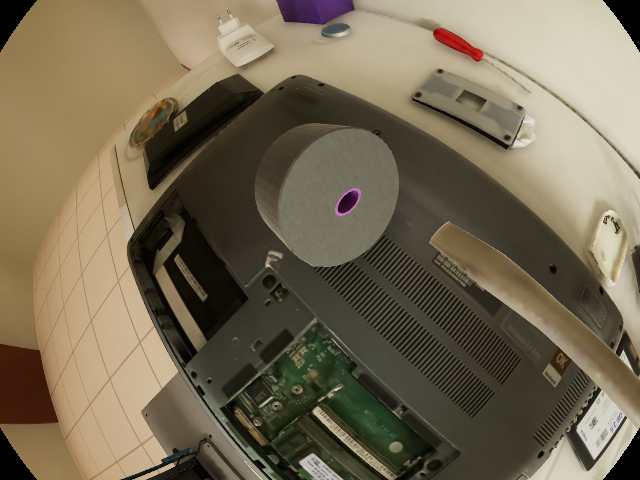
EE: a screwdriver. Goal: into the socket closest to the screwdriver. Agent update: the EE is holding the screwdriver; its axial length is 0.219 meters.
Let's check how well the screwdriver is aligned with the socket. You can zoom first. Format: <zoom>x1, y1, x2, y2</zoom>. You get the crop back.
<zoom>290, 80, 580, 370</zoom>
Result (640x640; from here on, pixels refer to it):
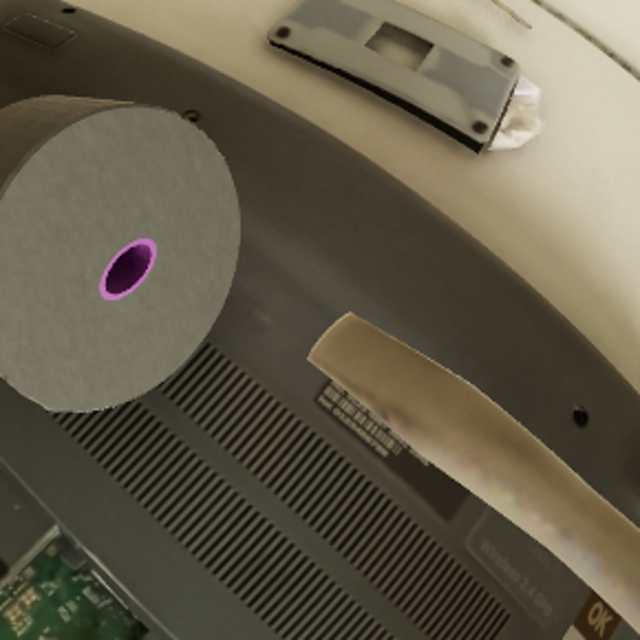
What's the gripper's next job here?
Tilt the screwdriver's rear end 5° toward the top of the picture, pivoting on its leading end. Shift the screwdriver 4.1 mm toward the bottom of the picture and 1.2 mm toward the viewer. Then push it straight in.
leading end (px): (328, 335)
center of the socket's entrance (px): (128, 269)
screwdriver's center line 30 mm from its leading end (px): (554, 500)
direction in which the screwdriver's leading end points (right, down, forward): [-0.47, -0.50, 0.73]
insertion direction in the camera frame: [-0.50, -0.42, 0.76]
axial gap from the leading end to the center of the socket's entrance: 33.1 mm
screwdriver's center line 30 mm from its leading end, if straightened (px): (570, 474)
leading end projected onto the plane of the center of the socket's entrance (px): (146, 246)
